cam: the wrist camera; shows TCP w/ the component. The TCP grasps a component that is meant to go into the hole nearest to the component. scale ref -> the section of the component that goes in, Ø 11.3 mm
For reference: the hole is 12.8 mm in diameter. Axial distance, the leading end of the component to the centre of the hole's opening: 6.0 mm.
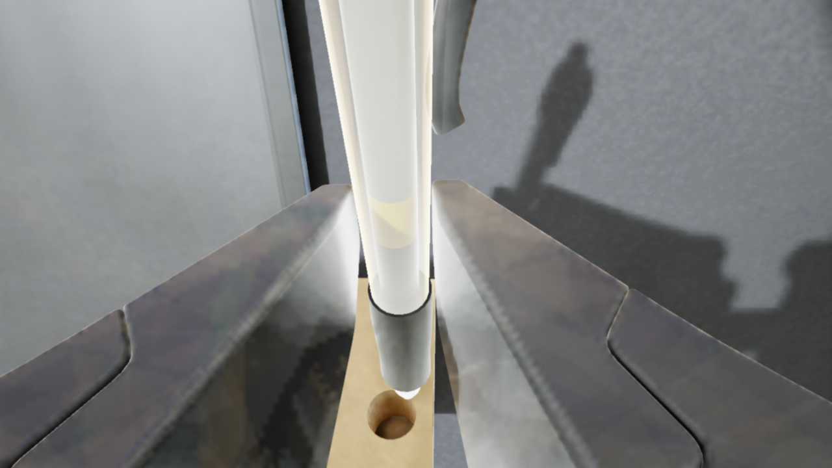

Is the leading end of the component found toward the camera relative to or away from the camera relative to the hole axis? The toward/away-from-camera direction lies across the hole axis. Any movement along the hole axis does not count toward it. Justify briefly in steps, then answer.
Leading end at (407, 392), hole at (391, 414)
Gap along the axis ≈ 6.0 mm
Pushed straight in, it lands at (408, 400)
Its miss has a component of 10.1 px away from the camera
Scale that way ≈ 3.77 px/mm
Offset = 10.1 / 3.77 = 2.7 mm
So: away
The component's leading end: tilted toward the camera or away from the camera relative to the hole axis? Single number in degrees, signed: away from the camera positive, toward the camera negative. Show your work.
If it were straight, the component would be seen about 21° from end-on
It's seen about 18° from end-on
Its rear end leans 21 - 18 = 3° toward the camera, so its leading end points away from the camera
So: 3
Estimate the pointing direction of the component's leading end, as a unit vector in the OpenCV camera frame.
[0.01, 0.57, 0.82]
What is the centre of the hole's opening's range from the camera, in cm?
14.3 cm
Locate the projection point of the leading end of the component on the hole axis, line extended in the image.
(389, 405)
